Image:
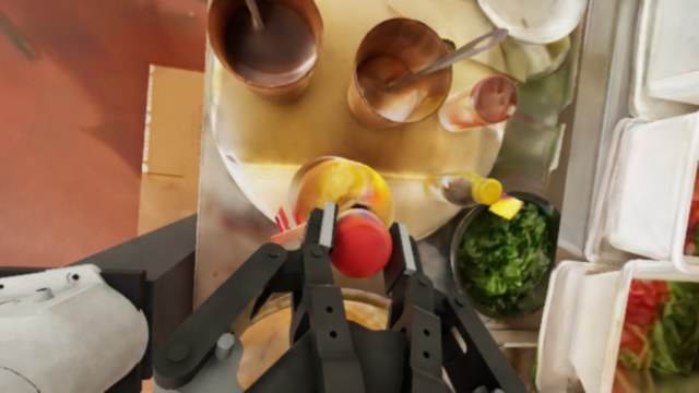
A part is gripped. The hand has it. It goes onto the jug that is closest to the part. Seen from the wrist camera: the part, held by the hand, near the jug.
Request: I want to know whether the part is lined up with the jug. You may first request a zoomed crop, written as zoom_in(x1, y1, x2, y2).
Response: zoom_in(300, 170, 430, 300)
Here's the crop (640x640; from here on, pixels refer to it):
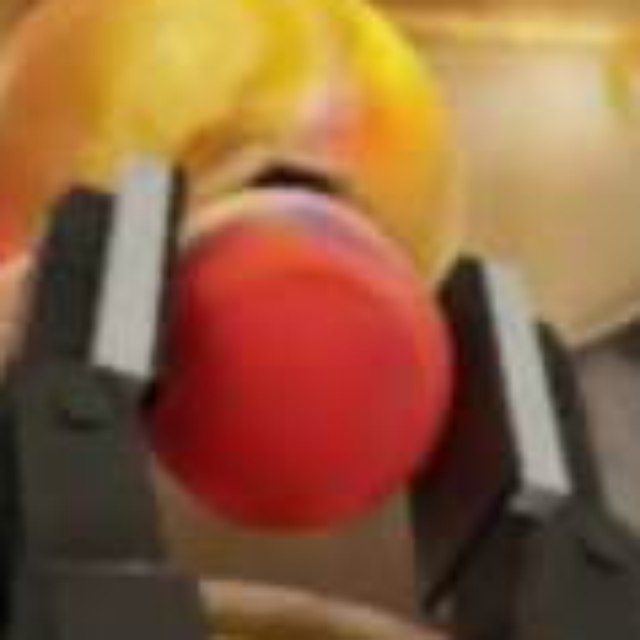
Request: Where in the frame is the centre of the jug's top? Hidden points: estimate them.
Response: (291, 256)
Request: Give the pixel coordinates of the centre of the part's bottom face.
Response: (270, 326)
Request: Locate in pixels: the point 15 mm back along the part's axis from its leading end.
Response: (290, 369)
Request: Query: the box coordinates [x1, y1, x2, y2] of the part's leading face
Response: [125, 186, 411, 461]
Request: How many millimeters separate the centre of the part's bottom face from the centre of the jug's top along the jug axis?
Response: Can't tell exactly when looking along the axis: about 18 to 41 mm. A side view would help.
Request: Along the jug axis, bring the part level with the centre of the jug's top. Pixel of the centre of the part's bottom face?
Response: (225, 275)
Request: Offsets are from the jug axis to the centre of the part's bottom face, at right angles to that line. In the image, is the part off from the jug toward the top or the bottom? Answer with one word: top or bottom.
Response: bottom
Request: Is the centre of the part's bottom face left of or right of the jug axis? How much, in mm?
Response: 9.8 mm left
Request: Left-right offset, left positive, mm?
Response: 9.8 mm
